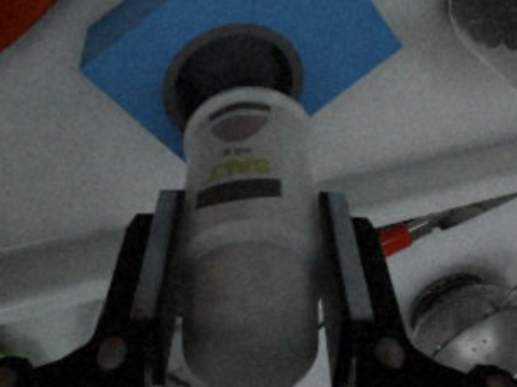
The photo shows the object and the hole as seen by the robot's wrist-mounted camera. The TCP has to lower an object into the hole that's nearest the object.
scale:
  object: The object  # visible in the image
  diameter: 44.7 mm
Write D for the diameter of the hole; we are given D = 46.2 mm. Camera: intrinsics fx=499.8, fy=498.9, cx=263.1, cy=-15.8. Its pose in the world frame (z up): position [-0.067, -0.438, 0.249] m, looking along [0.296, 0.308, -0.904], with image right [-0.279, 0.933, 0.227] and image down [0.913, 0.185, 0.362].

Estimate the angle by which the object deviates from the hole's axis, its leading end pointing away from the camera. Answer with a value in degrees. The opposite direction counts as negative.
3
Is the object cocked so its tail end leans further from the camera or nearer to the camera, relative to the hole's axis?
nearer
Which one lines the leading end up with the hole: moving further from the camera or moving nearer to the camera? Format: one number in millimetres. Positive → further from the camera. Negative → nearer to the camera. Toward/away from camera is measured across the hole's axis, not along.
-4.1
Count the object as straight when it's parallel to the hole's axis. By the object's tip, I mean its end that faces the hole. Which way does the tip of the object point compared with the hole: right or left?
Right
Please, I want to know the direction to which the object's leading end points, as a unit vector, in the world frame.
[-0.05, 0.20, -0.98]
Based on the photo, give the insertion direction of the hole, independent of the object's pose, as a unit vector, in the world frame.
[0.00, 0.00, -1.00]
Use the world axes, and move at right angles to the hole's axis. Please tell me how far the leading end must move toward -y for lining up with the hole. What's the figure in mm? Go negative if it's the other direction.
1.6
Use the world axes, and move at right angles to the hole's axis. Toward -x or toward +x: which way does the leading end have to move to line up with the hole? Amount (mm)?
-x, 3.9 mm
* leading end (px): (250, 141)
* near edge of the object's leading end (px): (233, 86)
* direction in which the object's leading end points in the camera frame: [-0.03, -0.36, 0.93]
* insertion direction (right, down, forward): [-0.23, -0.36, 0.90]
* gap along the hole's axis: 26.6 mm
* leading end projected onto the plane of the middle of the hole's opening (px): (236, 96)
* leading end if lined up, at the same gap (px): (248, 131)
